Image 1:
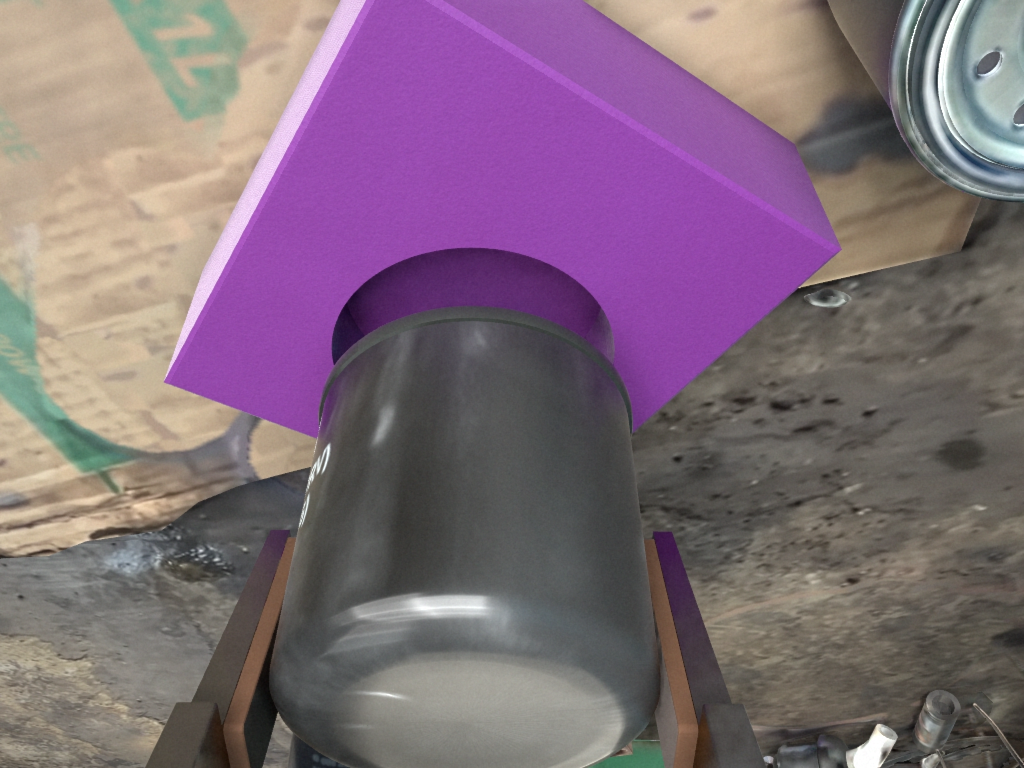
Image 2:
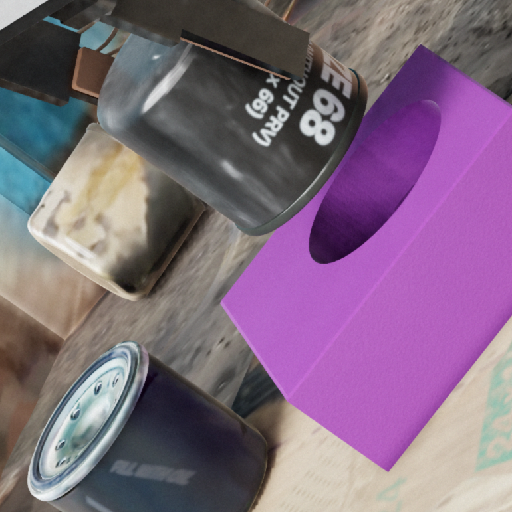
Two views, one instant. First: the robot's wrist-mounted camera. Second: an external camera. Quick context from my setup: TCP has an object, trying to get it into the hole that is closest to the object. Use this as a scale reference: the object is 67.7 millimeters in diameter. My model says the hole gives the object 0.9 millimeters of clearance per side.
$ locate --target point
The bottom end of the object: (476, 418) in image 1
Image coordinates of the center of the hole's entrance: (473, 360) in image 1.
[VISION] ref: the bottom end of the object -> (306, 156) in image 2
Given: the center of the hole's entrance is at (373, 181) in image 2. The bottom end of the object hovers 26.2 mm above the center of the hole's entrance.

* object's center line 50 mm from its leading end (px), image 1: (468, 622)
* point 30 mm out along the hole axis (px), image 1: (472, 454)
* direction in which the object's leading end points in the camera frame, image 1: [0.00, -0.71, 0.71]
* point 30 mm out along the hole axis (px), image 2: (308, 131)
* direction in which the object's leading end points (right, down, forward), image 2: [0.76, 0.54, 0.37]
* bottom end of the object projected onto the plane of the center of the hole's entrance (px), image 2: (363, 199)
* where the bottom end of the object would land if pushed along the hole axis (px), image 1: (477, 337)

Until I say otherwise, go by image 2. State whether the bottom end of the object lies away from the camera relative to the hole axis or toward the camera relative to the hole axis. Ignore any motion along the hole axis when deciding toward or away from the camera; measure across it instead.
toward

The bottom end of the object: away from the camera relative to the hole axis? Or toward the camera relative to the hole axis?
toward

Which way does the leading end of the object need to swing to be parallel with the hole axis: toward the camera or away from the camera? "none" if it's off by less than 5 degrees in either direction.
none

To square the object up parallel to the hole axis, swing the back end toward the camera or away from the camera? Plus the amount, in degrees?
away, 2 degrees

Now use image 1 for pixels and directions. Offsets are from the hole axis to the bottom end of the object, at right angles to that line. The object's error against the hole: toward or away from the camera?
Toward

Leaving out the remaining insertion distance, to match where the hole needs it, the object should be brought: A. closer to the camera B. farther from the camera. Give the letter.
B
